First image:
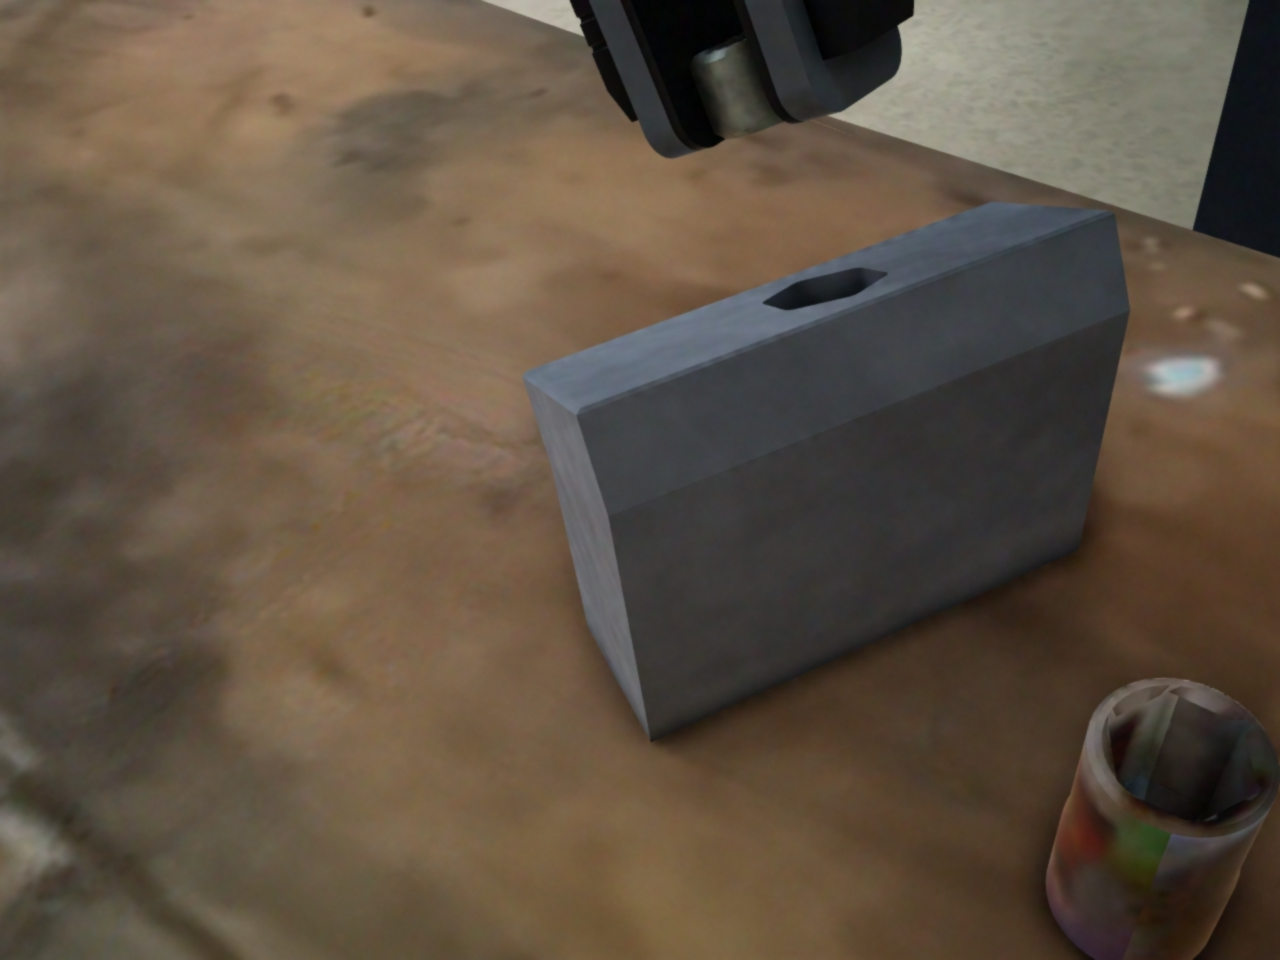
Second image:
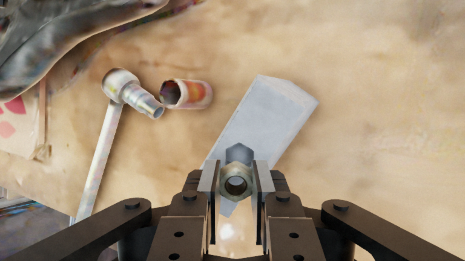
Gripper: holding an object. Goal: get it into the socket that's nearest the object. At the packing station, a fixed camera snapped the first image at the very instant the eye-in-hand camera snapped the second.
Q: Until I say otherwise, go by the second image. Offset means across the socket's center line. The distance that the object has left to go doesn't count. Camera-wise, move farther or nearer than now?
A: Farther
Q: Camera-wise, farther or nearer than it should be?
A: Nearer
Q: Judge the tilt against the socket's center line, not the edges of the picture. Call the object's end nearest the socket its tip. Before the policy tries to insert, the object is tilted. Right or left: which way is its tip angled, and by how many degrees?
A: Left, 3 degrees
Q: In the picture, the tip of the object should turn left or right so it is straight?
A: right
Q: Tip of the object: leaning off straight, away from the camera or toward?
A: Away
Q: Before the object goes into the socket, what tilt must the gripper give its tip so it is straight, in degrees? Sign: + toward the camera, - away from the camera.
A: +6°
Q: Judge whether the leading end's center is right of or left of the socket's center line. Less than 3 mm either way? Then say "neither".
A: neither
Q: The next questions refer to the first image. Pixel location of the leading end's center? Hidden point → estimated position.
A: (775, 116)
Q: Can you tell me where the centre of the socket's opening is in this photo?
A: (824, 288)
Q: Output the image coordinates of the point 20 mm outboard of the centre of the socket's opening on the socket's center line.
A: (790, 145)
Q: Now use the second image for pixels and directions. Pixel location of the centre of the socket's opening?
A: (238, 157)
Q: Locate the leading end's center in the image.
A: (235, 176)
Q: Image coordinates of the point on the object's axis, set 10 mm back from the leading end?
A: (235, 185)
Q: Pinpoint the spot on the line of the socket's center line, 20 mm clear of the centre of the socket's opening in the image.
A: (236, 175)
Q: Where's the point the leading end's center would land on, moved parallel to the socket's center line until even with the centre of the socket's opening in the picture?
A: (238, 155)
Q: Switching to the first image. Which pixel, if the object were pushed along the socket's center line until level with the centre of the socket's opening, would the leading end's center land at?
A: (818, 292)
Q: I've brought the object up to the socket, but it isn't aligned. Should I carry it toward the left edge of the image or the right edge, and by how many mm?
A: The right edge, 1 mm
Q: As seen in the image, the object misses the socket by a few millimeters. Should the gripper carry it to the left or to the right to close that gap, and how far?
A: To the right, 1 mm
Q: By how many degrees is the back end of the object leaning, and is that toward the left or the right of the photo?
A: 6°, toward the left.
